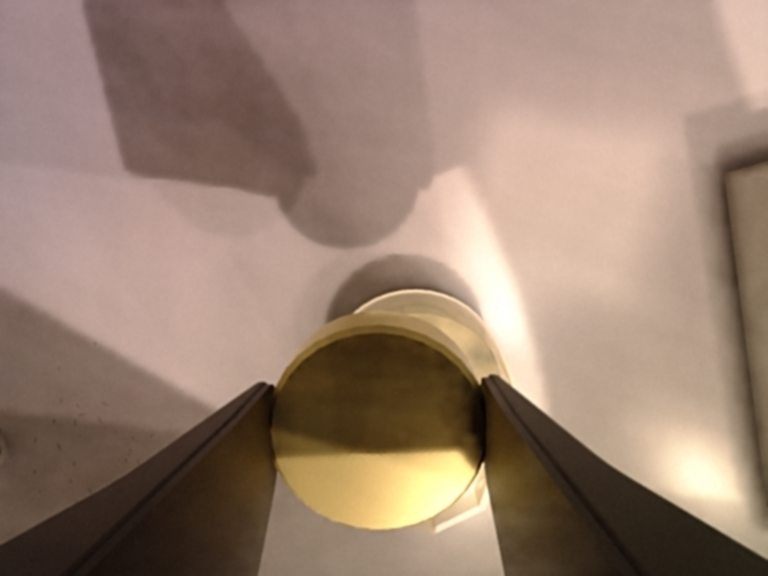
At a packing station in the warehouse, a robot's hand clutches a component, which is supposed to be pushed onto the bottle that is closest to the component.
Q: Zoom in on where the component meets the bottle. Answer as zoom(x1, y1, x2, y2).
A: zoom(140, 136, 580, 576)
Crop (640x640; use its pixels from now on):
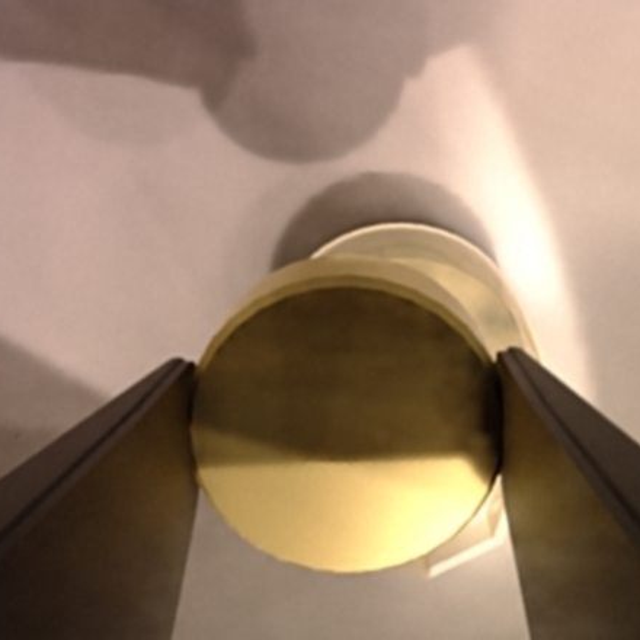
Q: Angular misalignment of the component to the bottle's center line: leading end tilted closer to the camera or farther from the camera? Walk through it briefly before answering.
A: Leading end at [348, 396]
10 mm back along its center line: [345, 434]
If it were straight, that would be at [346, 440]
The difference has a component of 5.9 px closer to the camera
At about 7.79 px/mm, that's 5.9 / 7.79 = 0.8 mm
Its tail end leans asin(0.8 / 10) = 5° that way, so its leading end points farther from the camera
Answer: Farther
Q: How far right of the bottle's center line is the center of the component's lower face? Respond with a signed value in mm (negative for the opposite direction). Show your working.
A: Leading end at [348, 396], bottle at [413, 484]
Gap along the axis ≈ 4.3 mm
Pushed straight on, it lands at [348, 379]
Its miss has a component of 60.0 px left
Scale that way ≈ 7.49 px/mm
Offset = 60.0 / 7.49 = 8.0 mm
Answer: -8.0
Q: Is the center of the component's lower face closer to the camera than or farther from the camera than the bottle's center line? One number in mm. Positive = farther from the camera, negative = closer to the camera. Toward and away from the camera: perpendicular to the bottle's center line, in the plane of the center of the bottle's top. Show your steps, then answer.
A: Leading end at [348, 396], bottle at [413, 484]
Gap along the axis ≈ 4.3 mm
Pushed straight on, it lands at [348, 379]
Its miss has a component of 106.8 px closer to the camera
Scale that way ≈ 6.59 px/mm
Offset = 106.8 / 6.59 = 16.2 mm
Answer: -16.2
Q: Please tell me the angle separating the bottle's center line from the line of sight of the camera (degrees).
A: 36
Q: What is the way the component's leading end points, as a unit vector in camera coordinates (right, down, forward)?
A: [0.02, -0.21, 0.98]
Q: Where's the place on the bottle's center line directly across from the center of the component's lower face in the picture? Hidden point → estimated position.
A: [415, 504]
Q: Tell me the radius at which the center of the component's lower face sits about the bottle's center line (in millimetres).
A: 18.1
